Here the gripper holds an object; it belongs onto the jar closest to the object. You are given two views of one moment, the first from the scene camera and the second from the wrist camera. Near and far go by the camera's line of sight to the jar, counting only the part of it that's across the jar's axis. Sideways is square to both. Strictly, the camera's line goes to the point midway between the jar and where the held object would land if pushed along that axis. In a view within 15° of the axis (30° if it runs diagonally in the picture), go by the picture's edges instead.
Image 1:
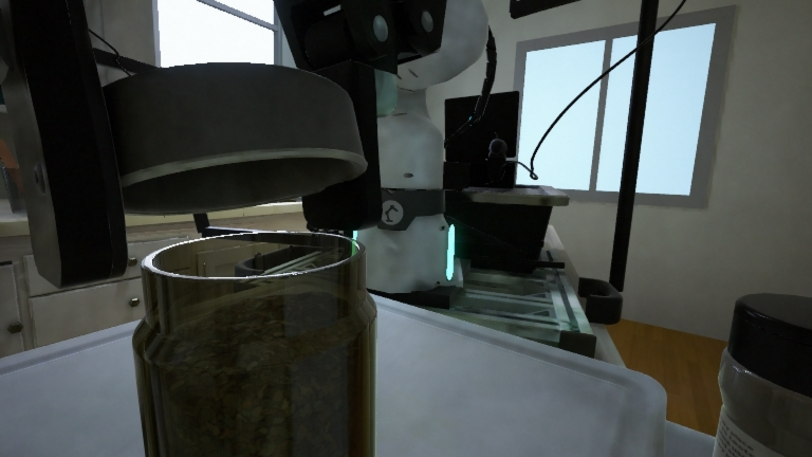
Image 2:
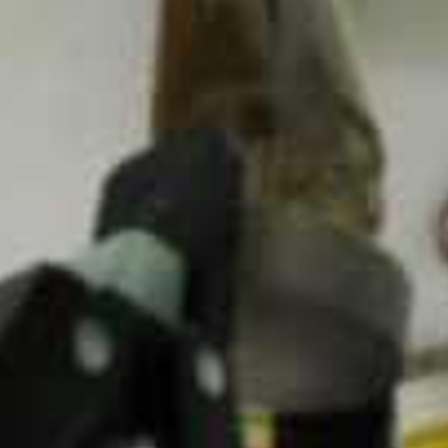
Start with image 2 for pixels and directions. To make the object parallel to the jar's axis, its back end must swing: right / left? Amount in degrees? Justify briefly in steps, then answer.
Leading end at (275, 284)
10 mm back along its center line: (263, 338)
If it were straight, that would be at (279, 334)
The difference has a component of 15.7 px left
At about 6.48 px/mm, that's 15.7 / 6.48 = 2.4 mm
Its back end leans asin(2.4 / 10) = 14° that way, so its leading end points right
=> right, 14°
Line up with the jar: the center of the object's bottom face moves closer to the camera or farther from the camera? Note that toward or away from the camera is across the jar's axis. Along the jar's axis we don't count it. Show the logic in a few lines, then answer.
Image 2: leading end at (275, 284), jar at (271, 225)
Image 1: leading end at (248, 190), jar at (264, 249)
Let g be the gap along the axis, d the offset away from image 2's camera, and s the offset to the right in image 2
s ≈ -0.2 mm
In image 2 it looks 9.6 mm out along the axis: 0.73 g + 0.69 d = 9.6
In image 1 it looks -2.2 mm across the axis (right is positive): -1.0 d + 0.03 s = -2.2
Solving: g = 11.1 mm, d = 2.2 mm
=> closer
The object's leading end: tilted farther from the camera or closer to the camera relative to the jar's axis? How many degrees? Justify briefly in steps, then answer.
If it were straight, the object would be seen about 51° from end-on
It's seen about 60° from end-on
Its back end leans 60 - 51 = 9° farther from the camera, so its leading end points closer to the camera
=> closer, 9°
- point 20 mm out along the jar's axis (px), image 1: (259, 143)
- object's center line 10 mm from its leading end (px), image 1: (237, 138)
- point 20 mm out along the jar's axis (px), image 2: (279, 319)
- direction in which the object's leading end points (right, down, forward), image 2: [0.23, -0.74, 0.63]
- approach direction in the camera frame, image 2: [0.01, -0.64, 0.77]
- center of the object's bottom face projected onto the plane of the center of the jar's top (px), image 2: (270, 234)
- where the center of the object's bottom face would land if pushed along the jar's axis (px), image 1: (252, 249)
